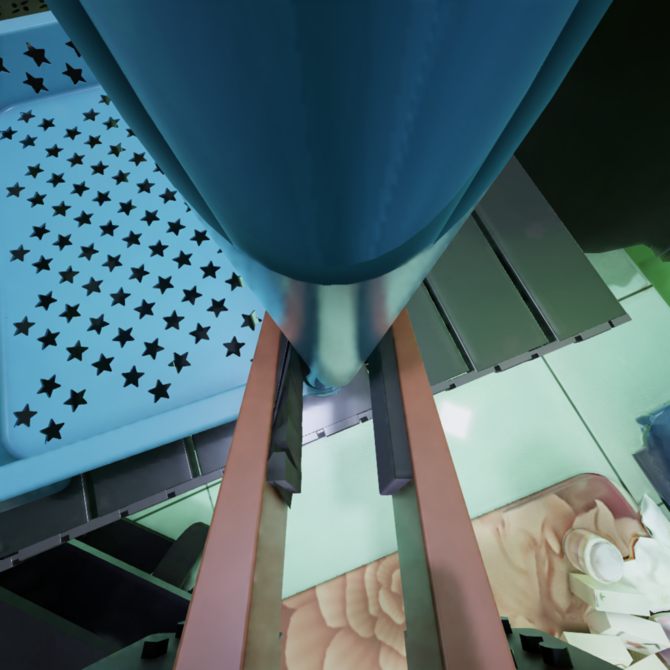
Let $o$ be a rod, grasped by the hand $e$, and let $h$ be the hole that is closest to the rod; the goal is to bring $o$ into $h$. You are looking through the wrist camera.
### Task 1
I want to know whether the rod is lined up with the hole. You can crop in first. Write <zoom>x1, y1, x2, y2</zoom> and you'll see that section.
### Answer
<zoom>290, 310, 410, 430</zoom>
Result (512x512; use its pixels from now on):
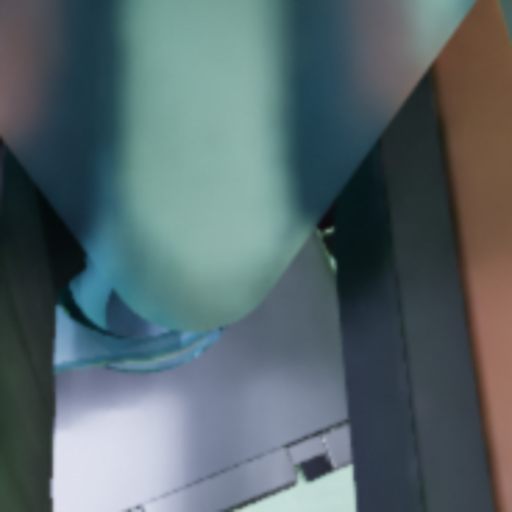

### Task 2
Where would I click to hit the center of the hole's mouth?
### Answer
(133, 236)

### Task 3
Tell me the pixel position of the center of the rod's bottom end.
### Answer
(192, 240)

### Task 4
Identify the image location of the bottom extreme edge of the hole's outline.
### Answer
(132, 338)

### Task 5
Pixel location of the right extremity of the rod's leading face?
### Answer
(284, 239)

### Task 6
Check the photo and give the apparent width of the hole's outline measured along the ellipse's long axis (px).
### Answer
202

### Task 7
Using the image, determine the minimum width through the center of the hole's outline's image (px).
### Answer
196

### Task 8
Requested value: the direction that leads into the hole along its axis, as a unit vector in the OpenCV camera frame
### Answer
[0.00, 0.27, 0.96]

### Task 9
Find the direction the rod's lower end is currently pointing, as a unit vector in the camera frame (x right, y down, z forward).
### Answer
[0.00, 0.25, 0.97]

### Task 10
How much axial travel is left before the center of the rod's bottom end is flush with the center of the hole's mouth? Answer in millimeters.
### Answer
Hard to tell when looking along the axis: roughly 0 to 5 mm. A side view would help.

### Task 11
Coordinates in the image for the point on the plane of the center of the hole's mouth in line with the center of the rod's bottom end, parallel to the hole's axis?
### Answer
(192, 243)

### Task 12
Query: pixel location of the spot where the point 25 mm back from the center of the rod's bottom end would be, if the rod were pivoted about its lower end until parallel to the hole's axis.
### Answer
(193, 184)

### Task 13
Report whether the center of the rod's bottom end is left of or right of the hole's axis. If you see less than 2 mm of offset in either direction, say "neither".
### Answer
Right

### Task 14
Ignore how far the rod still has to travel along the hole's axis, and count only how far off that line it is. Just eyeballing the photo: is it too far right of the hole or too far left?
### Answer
It's too far right.

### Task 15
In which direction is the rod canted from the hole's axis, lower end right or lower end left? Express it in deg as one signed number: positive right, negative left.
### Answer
0

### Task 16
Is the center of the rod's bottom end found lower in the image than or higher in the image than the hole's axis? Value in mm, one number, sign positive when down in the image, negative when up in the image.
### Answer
0.7

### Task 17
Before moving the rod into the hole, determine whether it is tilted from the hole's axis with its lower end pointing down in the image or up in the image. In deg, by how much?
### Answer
1 deg up

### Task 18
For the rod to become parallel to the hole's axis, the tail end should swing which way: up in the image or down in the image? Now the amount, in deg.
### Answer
1 deg up
